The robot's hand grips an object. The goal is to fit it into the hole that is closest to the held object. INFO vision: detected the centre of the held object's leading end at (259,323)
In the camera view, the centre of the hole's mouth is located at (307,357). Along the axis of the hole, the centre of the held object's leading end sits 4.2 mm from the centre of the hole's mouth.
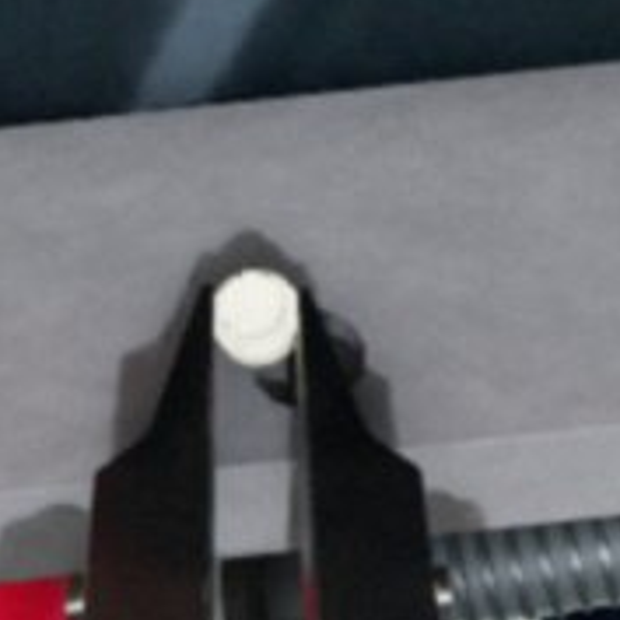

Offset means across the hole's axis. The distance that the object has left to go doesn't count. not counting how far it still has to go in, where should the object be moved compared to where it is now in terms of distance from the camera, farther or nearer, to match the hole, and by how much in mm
nearer, 4.1 mm

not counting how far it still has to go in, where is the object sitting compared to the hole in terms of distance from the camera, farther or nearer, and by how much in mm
farther, 4.1 mm

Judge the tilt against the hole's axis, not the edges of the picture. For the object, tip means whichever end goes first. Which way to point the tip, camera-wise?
Toward the camera.

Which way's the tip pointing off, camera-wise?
Away from the camera.

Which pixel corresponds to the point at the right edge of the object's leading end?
(302,314)

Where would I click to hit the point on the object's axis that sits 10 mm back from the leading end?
(250,303)

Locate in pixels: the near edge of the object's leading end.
(268,366)

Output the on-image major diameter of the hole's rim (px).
117

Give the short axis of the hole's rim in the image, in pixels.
98

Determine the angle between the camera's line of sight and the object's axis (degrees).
16

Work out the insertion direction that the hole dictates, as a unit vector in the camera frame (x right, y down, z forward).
[0.07, 0.67, 0.74]

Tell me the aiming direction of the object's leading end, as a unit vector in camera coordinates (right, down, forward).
[0.04, 0.40, 0.92]

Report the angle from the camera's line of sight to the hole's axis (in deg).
33

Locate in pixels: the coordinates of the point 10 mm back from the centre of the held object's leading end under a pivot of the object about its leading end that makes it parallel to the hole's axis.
(249,280)
